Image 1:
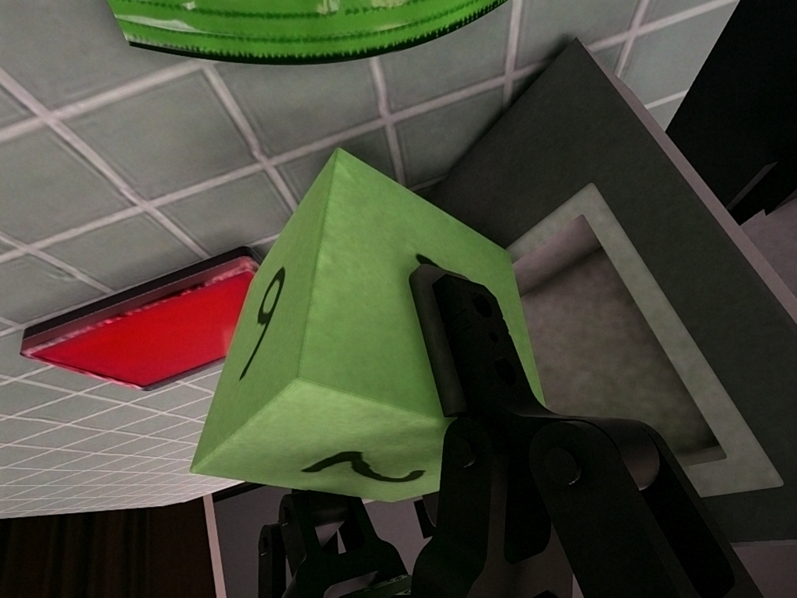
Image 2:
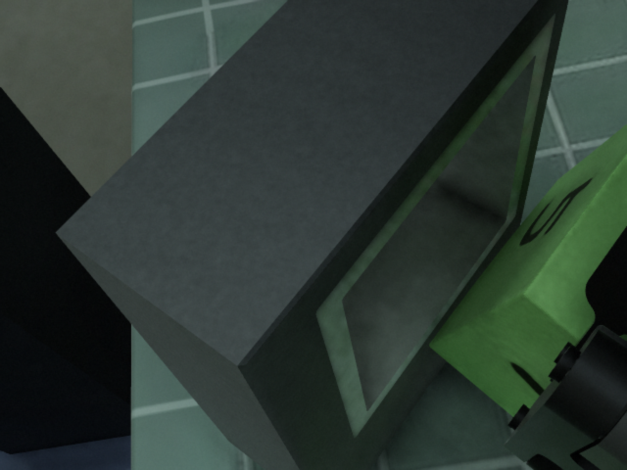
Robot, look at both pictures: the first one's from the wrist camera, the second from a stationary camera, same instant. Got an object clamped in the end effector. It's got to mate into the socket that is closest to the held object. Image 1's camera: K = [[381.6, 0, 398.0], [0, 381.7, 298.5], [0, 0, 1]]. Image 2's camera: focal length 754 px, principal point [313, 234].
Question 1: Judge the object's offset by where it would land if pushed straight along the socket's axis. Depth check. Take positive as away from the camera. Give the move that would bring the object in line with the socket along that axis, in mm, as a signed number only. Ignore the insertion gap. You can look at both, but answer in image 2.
-16.8
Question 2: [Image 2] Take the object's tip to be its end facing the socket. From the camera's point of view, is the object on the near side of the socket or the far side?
The far side.
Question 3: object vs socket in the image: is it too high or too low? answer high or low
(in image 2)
high
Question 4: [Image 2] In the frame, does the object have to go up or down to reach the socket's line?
It has to go down in the frame.
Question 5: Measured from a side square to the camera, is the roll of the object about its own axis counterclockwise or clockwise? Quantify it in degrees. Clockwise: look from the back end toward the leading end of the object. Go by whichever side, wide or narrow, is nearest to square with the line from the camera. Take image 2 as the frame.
clockwise, 29°
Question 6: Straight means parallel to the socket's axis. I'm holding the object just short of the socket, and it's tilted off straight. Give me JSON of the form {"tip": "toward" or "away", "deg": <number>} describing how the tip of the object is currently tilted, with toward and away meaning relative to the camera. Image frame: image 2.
{"tip": "toward", "deg": 16}
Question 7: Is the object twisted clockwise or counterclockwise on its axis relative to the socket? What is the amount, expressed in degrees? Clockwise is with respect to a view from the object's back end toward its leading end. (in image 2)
counterclockwise, 1°
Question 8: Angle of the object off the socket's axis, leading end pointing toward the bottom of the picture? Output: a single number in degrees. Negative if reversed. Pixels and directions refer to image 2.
-11
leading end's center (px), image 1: [452, 378]
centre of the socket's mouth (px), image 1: [536, 367]
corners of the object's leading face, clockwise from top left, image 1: [396, 337], [511, 252], [563, 459], [395, 504]
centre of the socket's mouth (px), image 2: [443, 251]
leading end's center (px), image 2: [542, 220]
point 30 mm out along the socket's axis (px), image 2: [551, 313]
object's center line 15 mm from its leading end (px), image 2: [588, 257]
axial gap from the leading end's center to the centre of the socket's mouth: 14.7 mm
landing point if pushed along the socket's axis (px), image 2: [492, 194]
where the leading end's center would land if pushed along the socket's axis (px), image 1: [479, 376]
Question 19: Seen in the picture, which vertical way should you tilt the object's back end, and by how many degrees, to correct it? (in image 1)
Down, 19°
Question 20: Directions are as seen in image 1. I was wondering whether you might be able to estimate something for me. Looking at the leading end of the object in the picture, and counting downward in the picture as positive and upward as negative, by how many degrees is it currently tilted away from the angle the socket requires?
+19°
